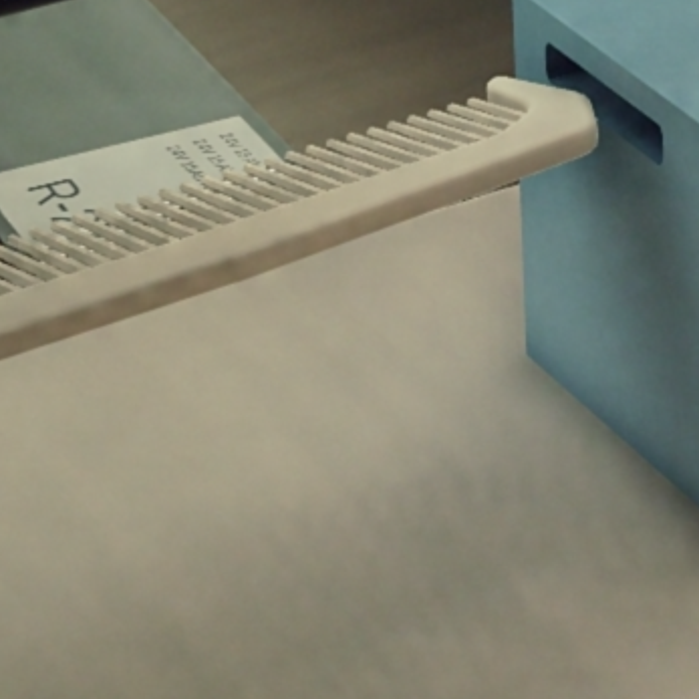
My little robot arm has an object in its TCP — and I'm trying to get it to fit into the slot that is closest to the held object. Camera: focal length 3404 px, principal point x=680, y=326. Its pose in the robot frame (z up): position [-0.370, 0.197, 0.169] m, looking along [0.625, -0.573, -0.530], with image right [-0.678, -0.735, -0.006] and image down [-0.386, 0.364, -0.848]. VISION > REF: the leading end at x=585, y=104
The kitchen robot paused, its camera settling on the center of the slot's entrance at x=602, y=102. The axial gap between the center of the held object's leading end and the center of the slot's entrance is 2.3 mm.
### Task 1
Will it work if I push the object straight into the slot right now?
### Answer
Not yet. Turn the object 8 deg clockwise, as seen from its tail end. Then push it straight in.
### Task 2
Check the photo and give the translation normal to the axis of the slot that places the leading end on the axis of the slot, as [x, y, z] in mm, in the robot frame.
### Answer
[-0.1, 0.0, -0.5]
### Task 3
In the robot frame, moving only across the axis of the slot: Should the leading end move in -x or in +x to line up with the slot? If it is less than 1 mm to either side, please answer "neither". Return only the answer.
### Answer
neither
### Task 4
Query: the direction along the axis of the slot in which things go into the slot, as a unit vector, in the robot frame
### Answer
[-0.18, -0.98, 0.00]
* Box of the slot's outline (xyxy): [544, 39, 663, 168]
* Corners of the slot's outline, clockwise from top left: x=544, y=39, x=662, y=127, x=663, y=168, x=546, y=79
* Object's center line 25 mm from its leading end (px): x=393, y=163
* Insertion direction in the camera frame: [0.84, -0.29, 0.45]
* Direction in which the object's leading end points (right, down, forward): [0.84, -0.29, 0.45]
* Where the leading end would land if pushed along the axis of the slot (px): x=602, y=99
